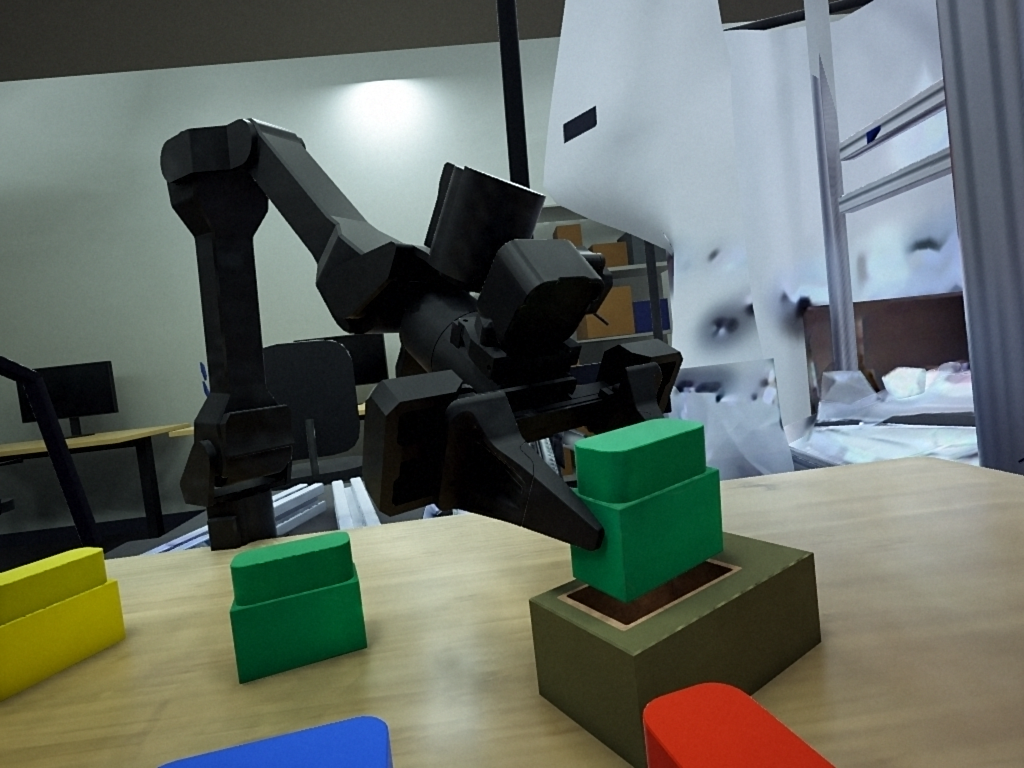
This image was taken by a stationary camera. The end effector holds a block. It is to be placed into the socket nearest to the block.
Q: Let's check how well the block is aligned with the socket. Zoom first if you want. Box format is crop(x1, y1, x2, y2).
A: crop(480, 380, 840, 740)
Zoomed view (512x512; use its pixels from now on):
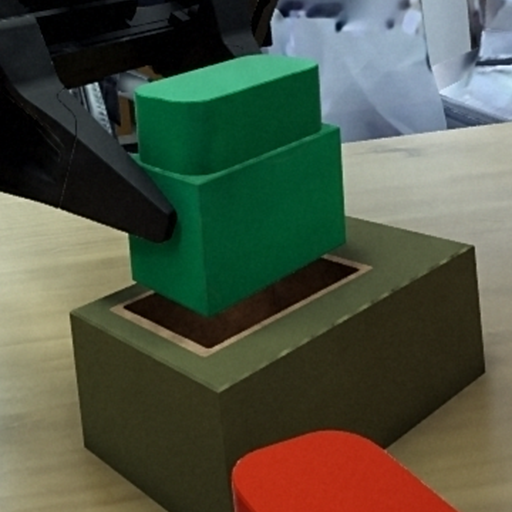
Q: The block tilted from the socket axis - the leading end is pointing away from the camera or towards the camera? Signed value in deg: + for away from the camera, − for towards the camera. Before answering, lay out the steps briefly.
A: Leading end at [241, 260]
50 mm back along its center line: [230, 102]
If it were straight, that would be at [225, 100]
The difference has a component of 2.2 px towards the camera
At about 0.65 px/mm, that's 2.2 / 0.65 = 3.4 mm
Its rear end leans asin(3.4 / 50) = 4° that way, so its leading end points away from the camera
Answer: 4
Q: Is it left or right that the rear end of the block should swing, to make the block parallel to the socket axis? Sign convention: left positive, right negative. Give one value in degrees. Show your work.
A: Leading end at [241, 260]
50 mm back along its center line: [230, 102]
If it were straight, that would be at [225, 100]
The difference has a component of 4.6 px right
At about 3.4 px/mm, that's 4.6 / 3.4 = 1.4 mm
Its rear end leans asin(1.4 / 50) = 2° that way, so its leading end points left
Answer: 2
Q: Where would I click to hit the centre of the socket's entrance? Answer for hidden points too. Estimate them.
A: [243, 288]
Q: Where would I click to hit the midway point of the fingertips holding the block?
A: [253, 196]
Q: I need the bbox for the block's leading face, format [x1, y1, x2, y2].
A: [130, 215, 347, 319]
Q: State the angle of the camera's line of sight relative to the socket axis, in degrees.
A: 66
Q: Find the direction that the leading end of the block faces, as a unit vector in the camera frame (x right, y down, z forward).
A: [0.10, 0.99, 0.12]
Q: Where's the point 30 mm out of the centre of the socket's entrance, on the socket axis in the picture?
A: [233, 192]
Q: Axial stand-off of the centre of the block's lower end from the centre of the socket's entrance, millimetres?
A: 9.0 mm
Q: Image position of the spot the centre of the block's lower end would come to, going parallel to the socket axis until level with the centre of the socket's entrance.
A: [244, 289]
